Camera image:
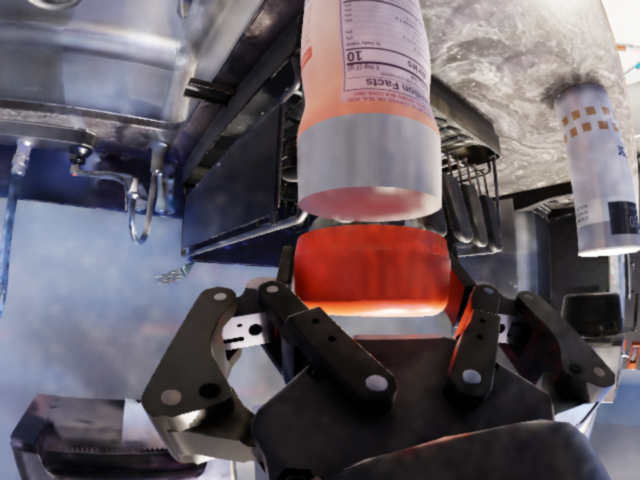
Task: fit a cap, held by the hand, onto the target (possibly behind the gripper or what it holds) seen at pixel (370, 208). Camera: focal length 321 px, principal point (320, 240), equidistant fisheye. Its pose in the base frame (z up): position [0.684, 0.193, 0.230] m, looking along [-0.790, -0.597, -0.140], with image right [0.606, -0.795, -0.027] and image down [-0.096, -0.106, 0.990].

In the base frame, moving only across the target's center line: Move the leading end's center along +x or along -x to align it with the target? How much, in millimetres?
+x, 5.7 mm

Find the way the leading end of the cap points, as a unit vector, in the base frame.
[-0.05, -0.05, -1.00]

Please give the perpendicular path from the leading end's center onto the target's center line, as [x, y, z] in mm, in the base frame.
[5.7, 7.2, 0.0]

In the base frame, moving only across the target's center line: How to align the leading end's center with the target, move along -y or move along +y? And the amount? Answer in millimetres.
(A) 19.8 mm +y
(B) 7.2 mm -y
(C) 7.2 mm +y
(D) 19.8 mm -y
C

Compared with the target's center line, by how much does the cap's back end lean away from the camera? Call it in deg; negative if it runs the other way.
-4

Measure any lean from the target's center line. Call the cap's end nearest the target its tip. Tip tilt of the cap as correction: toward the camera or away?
As correction, the tip should be tilted 4° toward the camera.

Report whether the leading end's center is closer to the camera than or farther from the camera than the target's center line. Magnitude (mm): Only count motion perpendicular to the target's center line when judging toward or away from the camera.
Farther, 9.1 mm

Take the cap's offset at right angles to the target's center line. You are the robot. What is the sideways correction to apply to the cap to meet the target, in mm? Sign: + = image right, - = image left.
-0.9 mm

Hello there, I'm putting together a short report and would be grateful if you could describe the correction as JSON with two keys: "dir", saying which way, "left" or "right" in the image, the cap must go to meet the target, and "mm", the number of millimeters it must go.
{"dir": "left", "mm": 0.9}

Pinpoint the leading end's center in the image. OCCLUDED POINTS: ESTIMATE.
(372, 243)

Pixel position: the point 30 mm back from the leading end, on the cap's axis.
(370, 305)

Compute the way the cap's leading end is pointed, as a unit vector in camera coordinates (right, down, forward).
[0.04, -0.98, 0.21]

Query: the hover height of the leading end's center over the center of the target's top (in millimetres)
15.2 mm

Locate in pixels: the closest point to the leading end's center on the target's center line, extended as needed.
(370, 240)

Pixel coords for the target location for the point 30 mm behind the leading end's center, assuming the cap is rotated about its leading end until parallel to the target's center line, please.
(371, 305)

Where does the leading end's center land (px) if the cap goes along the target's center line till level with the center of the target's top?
(371, 212)

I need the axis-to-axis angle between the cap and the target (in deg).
4°
